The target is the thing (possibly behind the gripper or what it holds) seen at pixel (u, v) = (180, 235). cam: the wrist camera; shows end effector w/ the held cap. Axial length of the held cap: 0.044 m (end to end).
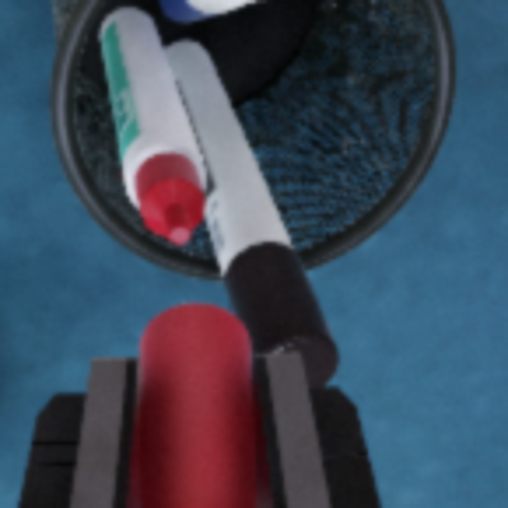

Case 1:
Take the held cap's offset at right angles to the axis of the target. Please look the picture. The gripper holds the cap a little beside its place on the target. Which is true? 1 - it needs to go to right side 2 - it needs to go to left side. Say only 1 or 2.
1
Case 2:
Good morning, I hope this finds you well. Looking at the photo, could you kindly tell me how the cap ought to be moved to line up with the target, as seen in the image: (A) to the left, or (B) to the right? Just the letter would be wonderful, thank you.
B
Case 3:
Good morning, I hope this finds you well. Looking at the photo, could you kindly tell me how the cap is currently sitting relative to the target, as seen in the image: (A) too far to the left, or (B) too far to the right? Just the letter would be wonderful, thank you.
A
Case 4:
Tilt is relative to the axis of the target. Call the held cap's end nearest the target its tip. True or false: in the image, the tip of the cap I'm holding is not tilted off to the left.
True
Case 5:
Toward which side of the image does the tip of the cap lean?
Right
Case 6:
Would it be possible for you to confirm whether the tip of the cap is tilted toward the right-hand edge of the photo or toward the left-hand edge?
It is tilted toward the right-hand edge.
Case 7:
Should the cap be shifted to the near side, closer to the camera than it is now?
Yes
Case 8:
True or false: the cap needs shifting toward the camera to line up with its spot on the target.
True
